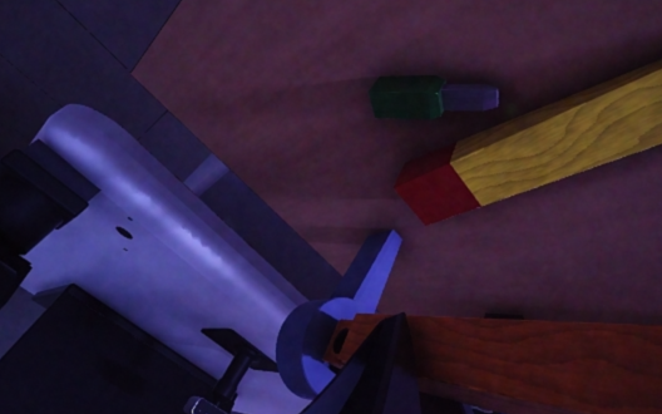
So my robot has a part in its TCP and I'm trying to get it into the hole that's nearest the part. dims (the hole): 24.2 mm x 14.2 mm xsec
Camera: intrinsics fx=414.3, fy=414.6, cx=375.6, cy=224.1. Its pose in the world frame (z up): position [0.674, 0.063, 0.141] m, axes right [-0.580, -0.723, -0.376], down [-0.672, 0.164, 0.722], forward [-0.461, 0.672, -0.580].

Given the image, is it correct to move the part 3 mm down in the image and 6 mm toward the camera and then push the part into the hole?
Not yet. That move goes the wrong way. Swing the part's rear end 4 deg up in the image and 7 deg away from the camera, pivoting on its leading end. Turn it 9 deg clockwise, as seen from its rear end. Move the part 3 mm down in the image and 6 mm away from the camera. Then slide it straight in.
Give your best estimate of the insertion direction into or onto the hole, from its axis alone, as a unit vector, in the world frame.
[-0.05, 1.00, 0.00]
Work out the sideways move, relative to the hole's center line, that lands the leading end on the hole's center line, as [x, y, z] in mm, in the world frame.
[-6.3, -0.3, -0.8]
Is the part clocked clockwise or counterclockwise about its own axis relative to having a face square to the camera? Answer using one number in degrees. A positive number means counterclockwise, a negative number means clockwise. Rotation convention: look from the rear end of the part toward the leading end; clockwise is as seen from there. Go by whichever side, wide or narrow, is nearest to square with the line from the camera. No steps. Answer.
-16
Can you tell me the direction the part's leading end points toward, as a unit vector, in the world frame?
[-0.12, 0.98, -0.13]
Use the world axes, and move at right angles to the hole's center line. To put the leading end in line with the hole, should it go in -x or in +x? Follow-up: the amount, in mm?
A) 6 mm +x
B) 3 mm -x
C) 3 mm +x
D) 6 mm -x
D
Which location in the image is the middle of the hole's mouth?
(344,348)
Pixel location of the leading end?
(337,343)
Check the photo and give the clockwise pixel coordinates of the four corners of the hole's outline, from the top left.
(345,318), (363,334), (343,380), (323,364)
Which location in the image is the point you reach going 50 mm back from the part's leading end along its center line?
(407,354)
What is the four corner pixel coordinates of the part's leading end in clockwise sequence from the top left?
(337,319), (352,328), (336,367), (321,359)
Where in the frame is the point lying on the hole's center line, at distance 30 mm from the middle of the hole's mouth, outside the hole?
(389,349)
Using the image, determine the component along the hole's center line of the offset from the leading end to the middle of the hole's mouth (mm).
2 mm
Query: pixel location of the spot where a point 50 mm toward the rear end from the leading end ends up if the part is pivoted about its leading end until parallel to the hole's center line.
(419,343)
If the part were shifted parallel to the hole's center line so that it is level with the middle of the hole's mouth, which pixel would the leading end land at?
(334,343)
